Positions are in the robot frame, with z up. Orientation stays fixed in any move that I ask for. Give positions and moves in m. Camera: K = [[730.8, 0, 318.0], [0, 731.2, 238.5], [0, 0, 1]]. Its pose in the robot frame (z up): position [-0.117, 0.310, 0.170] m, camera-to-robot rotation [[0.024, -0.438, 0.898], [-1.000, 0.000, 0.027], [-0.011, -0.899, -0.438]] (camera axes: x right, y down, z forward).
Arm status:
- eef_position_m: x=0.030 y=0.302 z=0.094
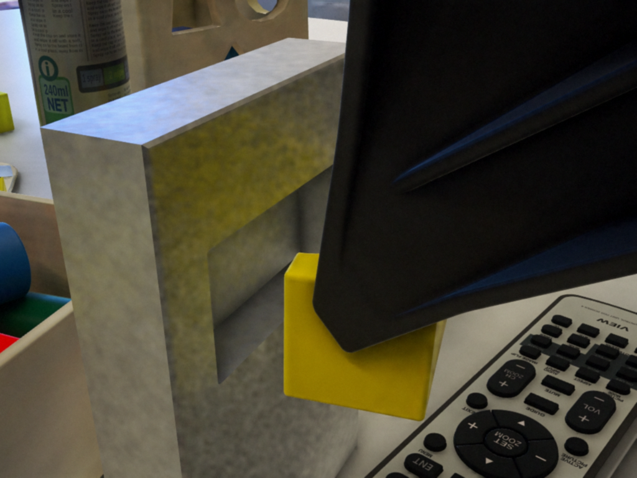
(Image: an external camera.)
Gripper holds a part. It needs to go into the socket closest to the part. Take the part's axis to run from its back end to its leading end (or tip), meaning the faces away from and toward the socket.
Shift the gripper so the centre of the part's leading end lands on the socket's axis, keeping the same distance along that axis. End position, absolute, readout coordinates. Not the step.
x=0.028 y=0.303 z=0.095
